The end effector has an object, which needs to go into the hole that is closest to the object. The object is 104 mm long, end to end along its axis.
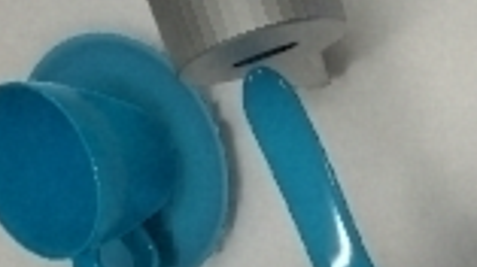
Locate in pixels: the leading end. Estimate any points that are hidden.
(255, 69)

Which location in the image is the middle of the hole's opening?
(265, 55)

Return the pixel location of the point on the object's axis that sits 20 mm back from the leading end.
(295, 160)

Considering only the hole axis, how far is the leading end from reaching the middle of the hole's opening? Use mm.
2.0 mm

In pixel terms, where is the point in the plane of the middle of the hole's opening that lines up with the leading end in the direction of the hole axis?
(251, 59)

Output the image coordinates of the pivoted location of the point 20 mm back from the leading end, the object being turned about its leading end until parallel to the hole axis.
(288, 164)

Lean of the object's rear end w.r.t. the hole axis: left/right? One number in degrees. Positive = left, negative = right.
-5

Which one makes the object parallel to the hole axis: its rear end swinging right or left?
left

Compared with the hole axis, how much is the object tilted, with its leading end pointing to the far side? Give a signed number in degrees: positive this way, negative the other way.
6

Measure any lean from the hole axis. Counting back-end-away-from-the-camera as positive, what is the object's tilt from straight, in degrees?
-6 degrees

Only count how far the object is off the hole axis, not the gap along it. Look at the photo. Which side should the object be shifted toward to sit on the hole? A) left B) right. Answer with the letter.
B

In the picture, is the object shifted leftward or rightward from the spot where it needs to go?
It's shifted leftward.

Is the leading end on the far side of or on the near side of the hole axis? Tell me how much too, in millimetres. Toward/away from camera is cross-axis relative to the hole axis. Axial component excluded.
Hard to tell from this view: probably between 5.0 mm to the near side and 7.0 mm to the far side. A closer look or another angle would help.

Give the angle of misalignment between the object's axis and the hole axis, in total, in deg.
8 degrees
